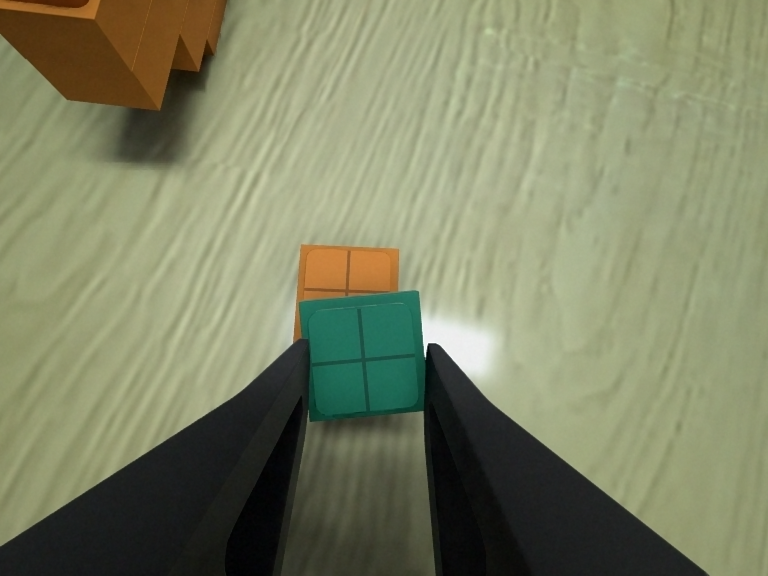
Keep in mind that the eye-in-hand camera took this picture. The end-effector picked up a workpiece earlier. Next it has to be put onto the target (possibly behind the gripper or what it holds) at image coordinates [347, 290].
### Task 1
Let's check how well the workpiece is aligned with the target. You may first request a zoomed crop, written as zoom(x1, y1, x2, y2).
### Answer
zoom(240, 120, 630, 510)
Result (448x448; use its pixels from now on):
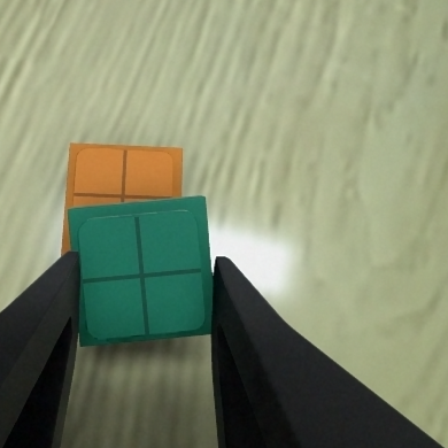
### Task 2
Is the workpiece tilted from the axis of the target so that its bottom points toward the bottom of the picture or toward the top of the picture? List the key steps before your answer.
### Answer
Bottom at (143, 265)
10 mm back along its center line: (142, 272)
If it were straight, that would be at (143, 260)
The difference has a component of 11.5 px toward the bottom of the picture
At about 4.44 px/mm, that's 11.5 / 4.44 = 2.6 mm
Its upper end leans asin(2.6 / 10) = 15° that way, so its bottom points toward the top of the picture
So: Up
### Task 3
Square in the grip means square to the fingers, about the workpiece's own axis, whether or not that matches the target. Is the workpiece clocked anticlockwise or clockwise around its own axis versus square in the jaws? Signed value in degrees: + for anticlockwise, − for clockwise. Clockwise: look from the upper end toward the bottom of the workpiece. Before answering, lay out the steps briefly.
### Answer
Across its bottom, its midline runs from (79, 271) to (207, 259)
Square in the fingers, that would run from (79, 262) to (207, 267)
So it's rolled about 7° anticlockwise
So: 7
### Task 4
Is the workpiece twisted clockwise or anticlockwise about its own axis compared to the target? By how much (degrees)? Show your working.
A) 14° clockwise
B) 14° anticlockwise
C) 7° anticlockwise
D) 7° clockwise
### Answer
Across its bottom, its midline runs from (79, 271) to (207, 259)
Matched to the target, that would run from (79, 262) to (207, 267)
So it's rolled about 7° anticlockwise
So: C
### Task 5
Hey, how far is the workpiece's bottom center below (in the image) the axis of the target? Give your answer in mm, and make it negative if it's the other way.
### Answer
18.6
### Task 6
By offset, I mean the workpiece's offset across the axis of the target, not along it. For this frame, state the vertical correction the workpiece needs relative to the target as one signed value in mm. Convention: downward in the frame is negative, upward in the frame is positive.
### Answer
+18.6 mm
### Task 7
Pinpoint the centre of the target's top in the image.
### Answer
(122, 196)
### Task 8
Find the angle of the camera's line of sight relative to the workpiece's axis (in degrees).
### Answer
9
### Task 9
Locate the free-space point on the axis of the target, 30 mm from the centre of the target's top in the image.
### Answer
(117, 162)
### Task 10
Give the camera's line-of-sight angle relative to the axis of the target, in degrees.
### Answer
14
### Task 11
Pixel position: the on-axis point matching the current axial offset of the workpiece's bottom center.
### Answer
(122, 191)
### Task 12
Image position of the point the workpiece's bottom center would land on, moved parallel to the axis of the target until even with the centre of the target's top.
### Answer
(143, 267)
